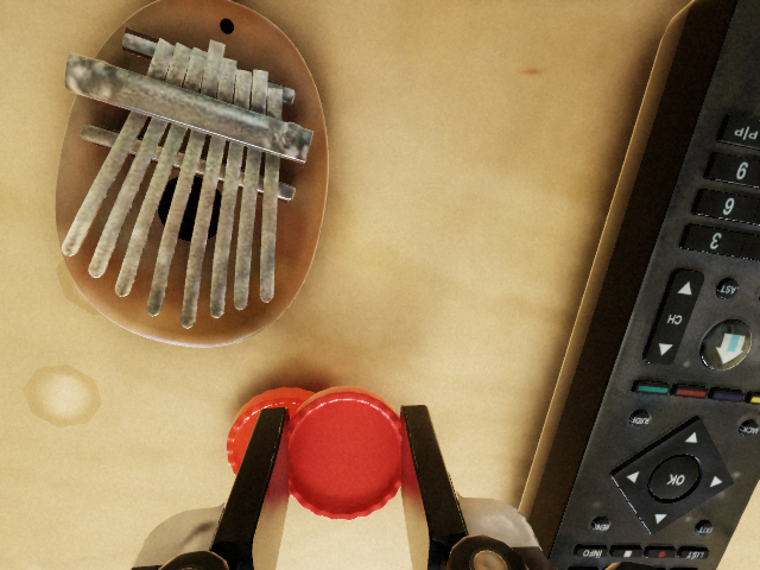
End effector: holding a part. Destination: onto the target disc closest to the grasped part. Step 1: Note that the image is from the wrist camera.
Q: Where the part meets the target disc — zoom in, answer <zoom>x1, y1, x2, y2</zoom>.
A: <zoom>140, 140, 570, 570</zoom>
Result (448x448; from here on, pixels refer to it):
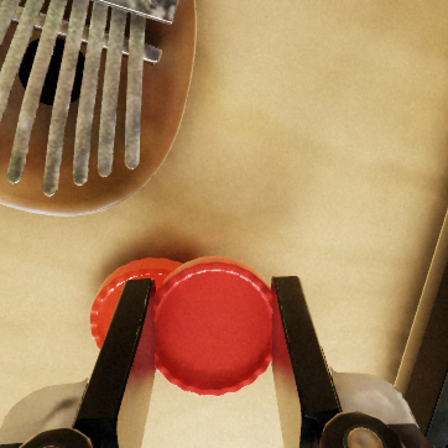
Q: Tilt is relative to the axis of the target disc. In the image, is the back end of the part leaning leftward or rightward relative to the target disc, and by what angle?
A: Leftward, 4°
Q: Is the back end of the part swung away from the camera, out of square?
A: No
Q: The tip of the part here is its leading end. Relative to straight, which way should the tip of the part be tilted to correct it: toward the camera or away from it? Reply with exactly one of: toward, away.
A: toward
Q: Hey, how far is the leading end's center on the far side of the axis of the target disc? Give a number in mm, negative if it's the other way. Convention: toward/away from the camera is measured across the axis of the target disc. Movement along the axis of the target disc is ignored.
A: -6.8
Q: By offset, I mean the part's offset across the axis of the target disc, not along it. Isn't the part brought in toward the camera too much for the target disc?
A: Yes
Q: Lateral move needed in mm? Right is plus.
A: -15.6 mm
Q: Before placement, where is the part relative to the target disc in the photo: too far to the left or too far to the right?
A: It's too far to the right.
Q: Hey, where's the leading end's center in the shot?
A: (214, 318)
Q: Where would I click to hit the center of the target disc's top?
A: (152, 322)
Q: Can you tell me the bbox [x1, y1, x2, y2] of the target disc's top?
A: [88, 268, 212, 372]
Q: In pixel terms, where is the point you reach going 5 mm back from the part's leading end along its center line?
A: (214, 328)
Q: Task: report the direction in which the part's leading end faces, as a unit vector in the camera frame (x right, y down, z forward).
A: [-0.07, -0.04, 1.00]
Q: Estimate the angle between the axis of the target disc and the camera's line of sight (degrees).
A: 38°
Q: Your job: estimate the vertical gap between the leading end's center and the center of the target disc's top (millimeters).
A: 7.4 mm
